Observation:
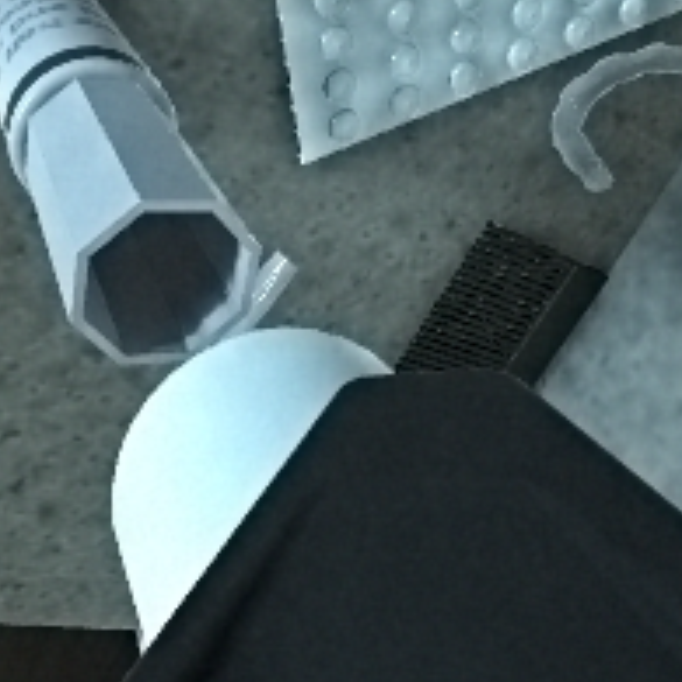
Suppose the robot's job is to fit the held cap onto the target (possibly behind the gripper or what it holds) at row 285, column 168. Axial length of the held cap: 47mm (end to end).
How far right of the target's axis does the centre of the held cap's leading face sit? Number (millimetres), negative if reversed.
+0.5
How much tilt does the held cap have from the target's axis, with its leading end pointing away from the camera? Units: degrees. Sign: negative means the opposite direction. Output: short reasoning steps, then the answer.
Leading end at [264, 466]
10 mm back along its center line: [301, 525]
If it were straight, that would be at [304, 545]
The difference has a component of 16.0 px towards the camera
At about 7.5 px/mm, that's 16.0 / 7.5 = 2.1 mm
Its rear end leans asin(2.1 / 10) = 12° that way, so its leading end points away from the camera
So: +12
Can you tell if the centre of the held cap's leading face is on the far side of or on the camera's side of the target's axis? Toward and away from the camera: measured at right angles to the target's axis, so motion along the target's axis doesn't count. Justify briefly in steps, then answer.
Leading end at [264, 466], target at [168, 285]
Gap along the axis ≈ 30.2 mm
Pushed straight on, it lands at [180, 299]
Its miss has a component of 17.7 px away from the camera
Scale that way ≈ 6.62 px/mm
Offset = 17.7 / 6.62 = 2.7 mm
So: Far side
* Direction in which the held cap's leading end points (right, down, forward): [-0.32, -0.25, 0.92]
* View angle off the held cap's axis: 36°
